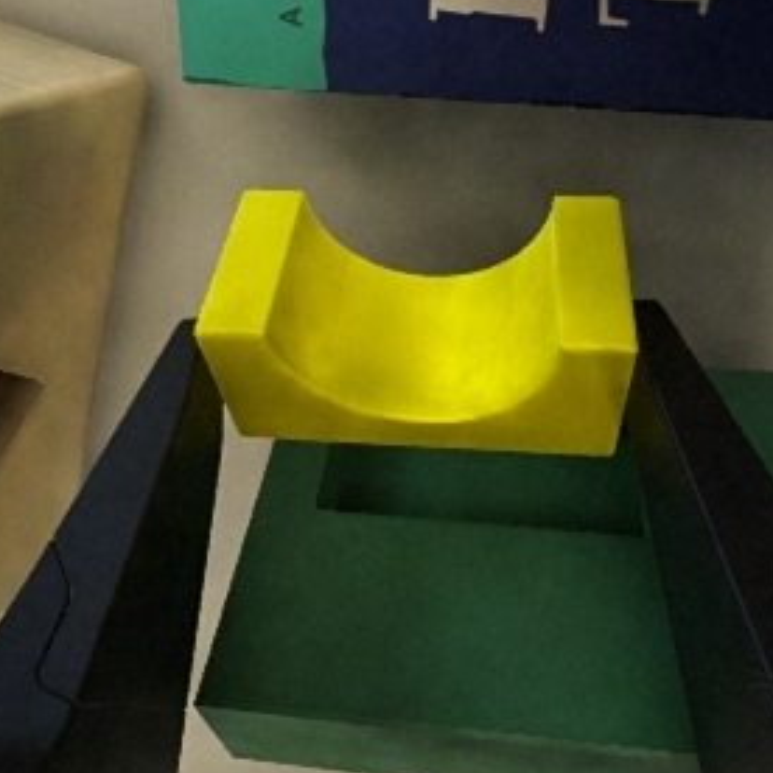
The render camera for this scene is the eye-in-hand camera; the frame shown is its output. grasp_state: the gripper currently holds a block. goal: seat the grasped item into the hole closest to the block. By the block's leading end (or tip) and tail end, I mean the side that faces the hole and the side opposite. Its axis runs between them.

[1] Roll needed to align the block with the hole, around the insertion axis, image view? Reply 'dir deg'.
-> cw 1.7

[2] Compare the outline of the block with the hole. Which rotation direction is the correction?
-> Clockwise

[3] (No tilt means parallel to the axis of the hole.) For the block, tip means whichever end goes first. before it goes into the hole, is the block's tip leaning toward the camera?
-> no

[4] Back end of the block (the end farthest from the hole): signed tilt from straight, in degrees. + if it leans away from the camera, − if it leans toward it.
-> -3.7°

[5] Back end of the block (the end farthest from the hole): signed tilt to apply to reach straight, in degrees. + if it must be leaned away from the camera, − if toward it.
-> 3.7°

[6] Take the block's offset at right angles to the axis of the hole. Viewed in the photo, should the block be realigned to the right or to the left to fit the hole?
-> Right
